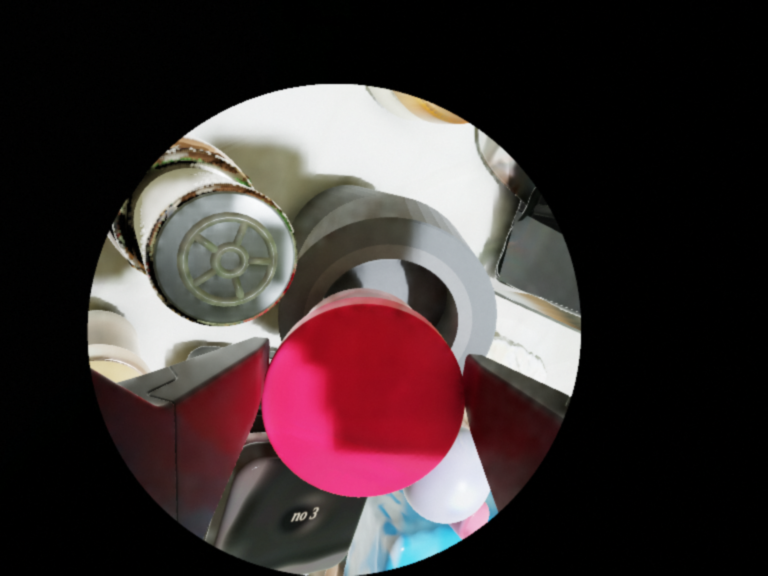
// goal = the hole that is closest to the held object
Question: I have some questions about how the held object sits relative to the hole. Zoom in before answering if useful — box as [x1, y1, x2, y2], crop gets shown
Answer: [130, 130, 480, 480]
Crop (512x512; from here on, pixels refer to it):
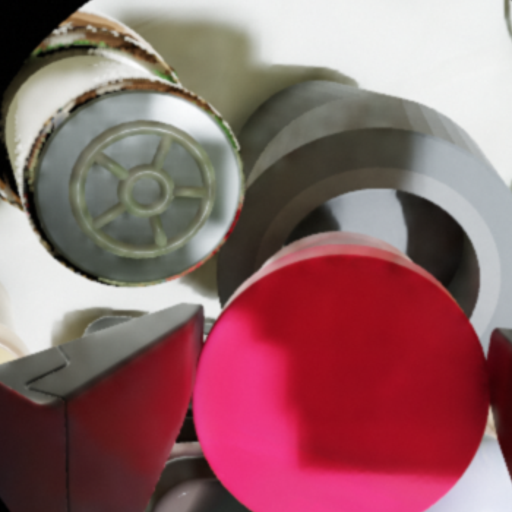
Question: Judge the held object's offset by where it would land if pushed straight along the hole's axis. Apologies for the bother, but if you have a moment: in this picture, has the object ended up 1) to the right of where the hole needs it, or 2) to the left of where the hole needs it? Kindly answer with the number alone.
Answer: 2
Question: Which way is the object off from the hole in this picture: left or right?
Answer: left
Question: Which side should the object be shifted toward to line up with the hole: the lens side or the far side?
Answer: the lens side
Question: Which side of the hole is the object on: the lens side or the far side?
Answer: the far side
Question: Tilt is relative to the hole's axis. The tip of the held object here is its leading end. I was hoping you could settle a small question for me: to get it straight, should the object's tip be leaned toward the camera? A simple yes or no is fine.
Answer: Yes
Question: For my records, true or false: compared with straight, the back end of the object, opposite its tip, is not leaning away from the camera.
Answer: True
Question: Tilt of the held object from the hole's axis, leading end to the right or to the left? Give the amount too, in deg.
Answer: Left, 2 deg
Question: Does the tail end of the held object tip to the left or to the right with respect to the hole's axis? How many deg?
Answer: Right, 2 deg
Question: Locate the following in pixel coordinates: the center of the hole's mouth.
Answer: (377, 286)
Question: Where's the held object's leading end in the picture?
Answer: (339, 327)
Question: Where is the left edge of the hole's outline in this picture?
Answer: (274, 289)
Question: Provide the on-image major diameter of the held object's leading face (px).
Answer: 198 px
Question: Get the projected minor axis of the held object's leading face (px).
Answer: 189 px
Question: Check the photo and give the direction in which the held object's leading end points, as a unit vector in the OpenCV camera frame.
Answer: [-0.06, -0.16, 0.98]
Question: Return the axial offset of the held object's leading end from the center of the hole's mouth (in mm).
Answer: 9.7 mm
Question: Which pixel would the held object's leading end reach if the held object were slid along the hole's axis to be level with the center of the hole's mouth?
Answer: (340, 308)
